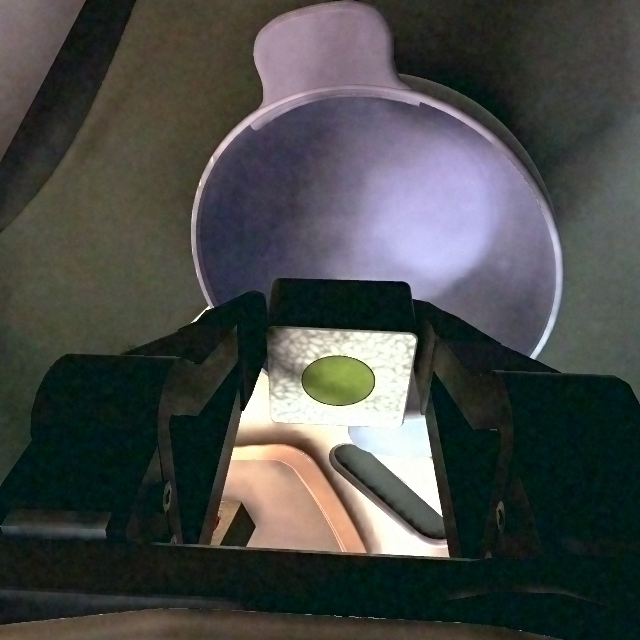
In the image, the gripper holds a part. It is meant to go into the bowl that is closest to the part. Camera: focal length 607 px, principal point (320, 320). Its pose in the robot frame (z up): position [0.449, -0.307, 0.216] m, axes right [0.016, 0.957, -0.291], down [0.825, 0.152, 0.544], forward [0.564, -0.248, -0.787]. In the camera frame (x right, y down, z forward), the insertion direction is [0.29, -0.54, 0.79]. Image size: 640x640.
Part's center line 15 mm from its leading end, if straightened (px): (325, 358)
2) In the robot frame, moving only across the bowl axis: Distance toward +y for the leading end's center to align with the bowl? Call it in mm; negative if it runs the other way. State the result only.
0.8
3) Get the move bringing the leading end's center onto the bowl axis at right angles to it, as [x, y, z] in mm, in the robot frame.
[-2.5, 0.8, 0.0]
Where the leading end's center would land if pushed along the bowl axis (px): (359, 285)
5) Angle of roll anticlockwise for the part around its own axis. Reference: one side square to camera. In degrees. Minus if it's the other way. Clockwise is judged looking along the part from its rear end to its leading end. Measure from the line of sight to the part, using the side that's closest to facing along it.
-2.1
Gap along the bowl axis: 24.0 mm
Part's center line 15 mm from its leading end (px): (339, 364)
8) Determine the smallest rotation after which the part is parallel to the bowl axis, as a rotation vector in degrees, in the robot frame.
[15, -7, 0]
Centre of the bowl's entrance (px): (362, 279)
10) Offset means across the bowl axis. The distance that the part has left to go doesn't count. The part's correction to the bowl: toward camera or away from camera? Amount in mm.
Toward camera, 2.6 mm.
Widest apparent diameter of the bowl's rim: 370 px
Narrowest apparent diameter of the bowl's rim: 313 px
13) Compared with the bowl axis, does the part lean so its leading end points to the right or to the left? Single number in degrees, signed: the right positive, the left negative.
-16.3
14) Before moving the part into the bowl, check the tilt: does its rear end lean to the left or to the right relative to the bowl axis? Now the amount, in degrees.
16.3 degrees right
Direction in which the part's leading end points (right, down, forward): [0.04, -0.66, 0.75]
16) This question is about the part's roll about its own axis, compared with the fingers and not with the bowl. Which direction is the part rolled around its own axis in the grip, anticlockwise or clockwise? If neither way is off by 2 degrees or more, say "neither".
neither
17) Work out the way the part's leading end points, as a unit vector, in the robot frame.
[-0.12, -0.25, -0.96]
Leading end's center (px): (339, 327)
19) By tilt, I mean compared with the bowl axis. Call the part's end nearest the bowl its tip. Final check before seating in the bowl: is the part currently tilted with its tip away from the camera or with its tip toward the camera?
It is tilted with its tip 1.7° toward the camera.
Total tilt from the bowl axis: 16.3 degrees
